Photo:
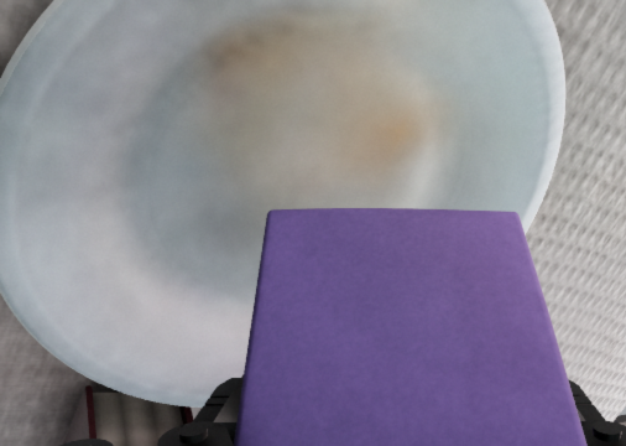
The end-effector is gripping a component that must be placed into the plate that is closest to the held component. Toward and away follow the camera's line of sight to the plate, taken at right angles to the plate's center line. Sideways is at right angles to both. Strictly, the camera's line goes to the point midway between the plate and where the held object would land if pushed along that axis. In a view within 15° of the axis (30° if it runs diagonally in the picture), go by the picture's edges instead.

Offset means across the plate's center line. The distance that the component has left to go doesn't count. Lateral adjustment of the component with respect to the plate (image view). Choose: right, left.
Left
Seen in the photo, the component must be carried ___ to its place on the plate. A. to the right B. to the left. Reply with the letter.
B
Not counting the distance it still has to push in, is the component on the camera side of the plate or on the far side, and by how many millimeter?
On the far side, 17.0 mm.
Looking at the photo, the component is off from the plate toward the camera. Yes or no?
No
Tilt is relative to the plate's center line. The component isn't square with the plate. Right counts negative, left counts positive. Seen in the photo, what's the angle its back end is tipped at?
26.3°
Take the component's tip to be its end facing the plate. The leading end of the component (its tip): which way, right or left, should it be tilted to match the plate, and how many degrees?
Left, 26.3°
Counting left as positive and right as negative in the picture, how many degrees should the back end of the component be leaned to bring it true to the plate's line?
-26.3°
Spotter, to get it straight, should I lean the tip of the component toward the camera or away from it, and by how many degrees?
Away from the camera, 3.4°
